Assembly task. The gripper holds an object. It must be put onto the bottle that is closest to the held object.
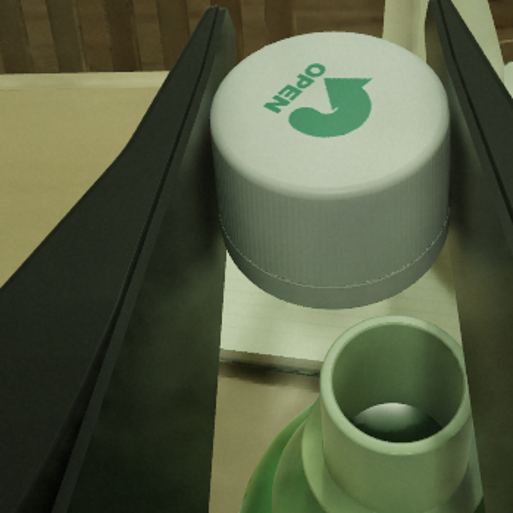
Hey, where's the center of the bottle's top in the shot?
(397, 379)
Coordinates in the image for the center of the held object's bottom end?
(334, 213)
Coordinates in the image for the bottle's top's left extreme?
(318, 378)
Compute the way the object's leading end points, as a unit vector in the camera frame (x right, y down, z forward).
[0.05, 0.78, 0.62]
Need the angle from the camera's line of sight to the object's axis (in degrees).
40
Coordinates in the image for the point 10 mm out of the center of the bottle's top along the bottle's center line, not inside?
(398, 342)
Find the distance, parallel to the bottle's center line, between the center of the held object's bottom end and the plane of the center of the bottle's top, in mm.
39.3 mm
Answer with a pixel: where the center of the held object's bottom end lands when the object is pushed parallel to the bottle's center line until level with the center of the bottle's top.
(341, 379)
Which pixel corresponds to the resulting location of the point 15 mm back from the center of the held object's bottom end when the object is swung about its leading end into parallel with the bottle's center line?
(331, 132)
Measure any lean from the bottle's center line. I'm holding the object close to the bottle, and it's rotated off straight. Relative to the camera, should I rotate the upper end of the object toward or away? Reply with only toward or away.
away
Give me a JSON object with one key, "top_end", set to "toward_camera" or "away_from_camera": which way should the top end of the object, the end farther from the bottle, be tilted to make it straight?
{"top_end": "away_from_camera"}
